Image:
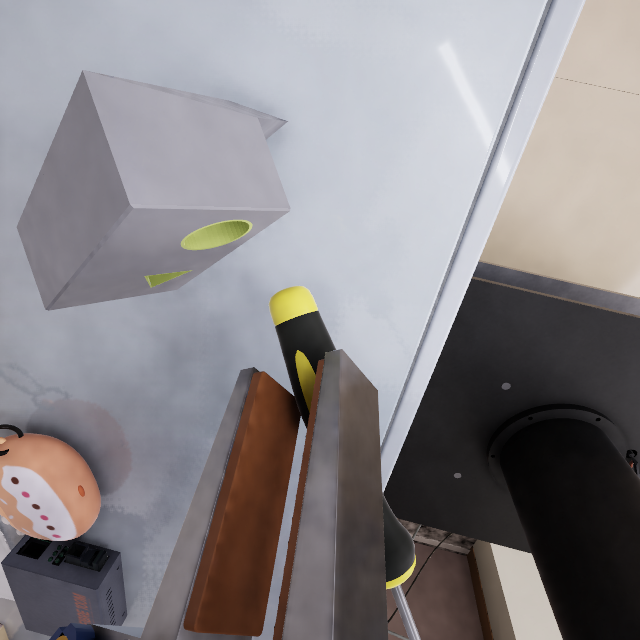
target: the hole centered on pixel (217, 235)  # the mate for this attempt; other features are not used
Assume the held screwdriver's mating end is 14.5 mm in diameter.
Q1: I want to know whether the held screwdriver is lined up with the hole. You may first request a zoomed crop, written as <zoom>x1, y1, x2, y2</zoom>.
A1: <zoom>140, 160, 360, 380</zoom>
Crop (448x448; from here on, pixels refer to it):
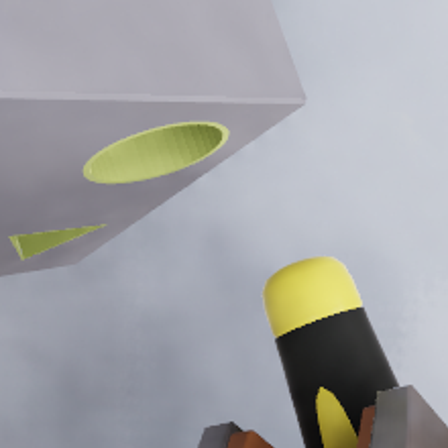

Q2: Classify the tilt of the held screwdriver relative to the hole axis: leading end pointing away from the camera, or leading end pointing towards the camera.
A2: Away

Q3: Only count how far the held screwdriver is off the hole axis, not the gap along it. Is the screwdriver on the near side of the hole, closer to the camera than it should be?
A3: No

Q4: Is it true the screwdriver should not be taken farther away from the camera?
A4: Yes
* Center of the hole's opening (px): (157, 154)
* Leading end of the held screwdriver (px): (297, 263)
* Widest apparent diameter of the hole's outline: 138 px
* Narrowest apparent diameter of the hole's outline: 43 px
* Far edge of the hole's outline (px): (168, 171)
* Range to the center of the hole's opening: 10.5 cm
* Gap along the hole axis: 18 mm
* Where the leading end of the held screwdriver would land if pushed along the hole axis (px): (254, 145)
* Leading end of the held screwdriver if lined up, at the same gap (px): (204, 285)
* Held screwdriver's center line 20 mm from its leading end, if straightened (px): (344, 394)
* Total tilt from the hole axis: 3°
